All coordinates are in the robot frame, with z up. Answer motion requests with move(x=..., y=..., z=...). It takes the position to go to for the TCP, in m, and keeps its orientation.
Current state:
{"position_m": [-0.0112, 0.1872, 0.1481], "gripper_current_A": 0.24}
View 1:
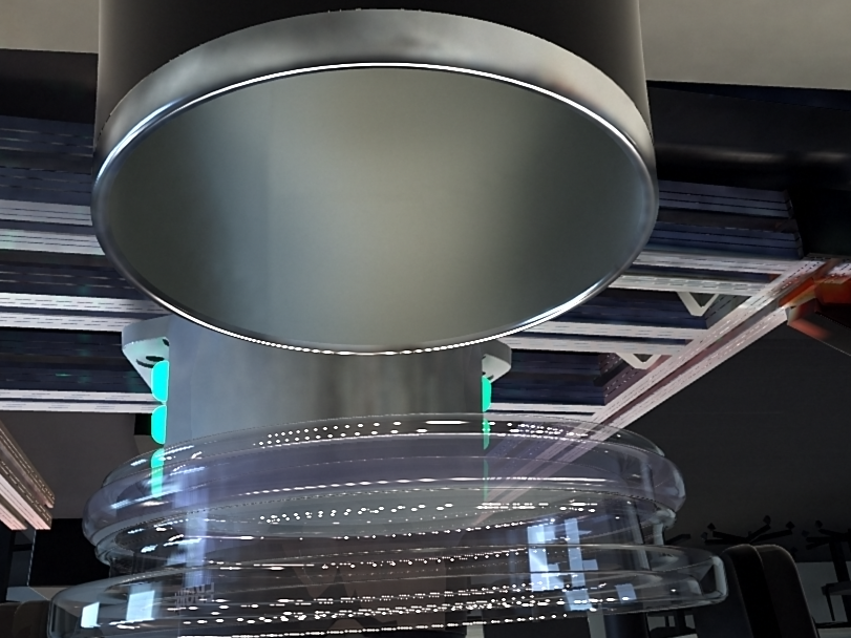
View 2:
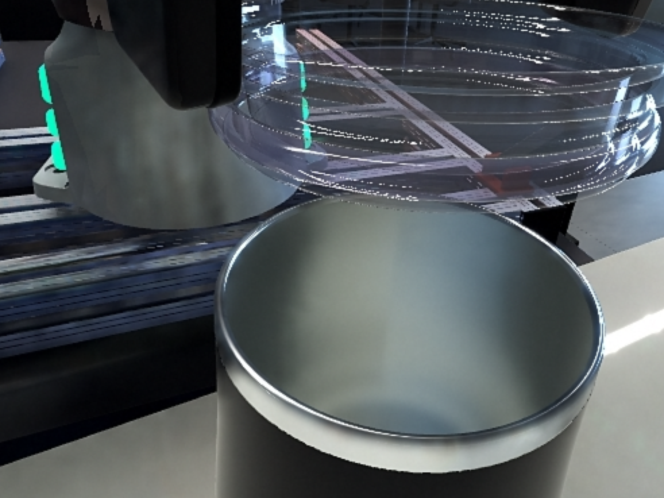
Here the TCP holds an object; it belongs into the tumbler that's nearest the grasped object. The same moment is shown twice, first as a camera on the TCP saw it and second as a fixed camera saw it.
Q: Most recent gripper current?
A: 0.24 A
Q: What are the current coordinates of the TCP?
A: [-0.0112, 0.1872, 0.1481]
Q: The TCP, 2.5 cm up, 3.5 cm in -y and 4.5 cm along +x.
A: move(x=0.0338, y=0.1522, z=0.1731)
